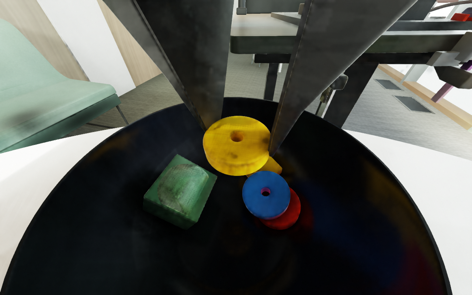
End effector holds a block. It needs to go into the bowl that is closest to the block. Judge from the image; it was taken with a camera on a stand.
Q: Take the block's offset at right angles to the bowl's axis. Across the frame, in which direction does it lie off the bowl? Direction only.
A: right
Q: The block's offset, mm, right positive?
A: 4 mm
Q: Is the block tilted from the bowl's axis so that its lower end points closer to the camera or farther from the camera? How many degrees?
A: farther, 6°
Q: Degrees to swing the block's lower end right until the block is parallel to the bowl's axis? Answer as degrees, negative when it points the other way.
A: -2
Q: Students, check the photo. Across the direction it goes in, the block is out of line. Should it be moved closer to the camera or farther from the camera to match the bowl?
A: Closer
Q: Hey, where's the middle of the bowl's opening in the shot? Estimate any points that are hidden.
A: [231, 165]
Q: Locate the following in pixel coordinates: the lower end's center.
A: [237, 149]
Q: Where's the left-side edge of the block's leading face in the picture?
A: [206, 149]
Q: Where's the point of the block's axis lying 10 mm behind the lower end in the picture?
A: [237, 136]
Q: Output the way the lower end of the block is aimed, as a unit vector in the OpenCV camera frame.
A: [0.03, 0.65, 0.76]
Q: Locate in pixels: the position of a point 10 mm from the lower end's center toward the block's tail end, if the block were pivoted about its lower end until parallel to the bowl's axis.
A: [237, 135]
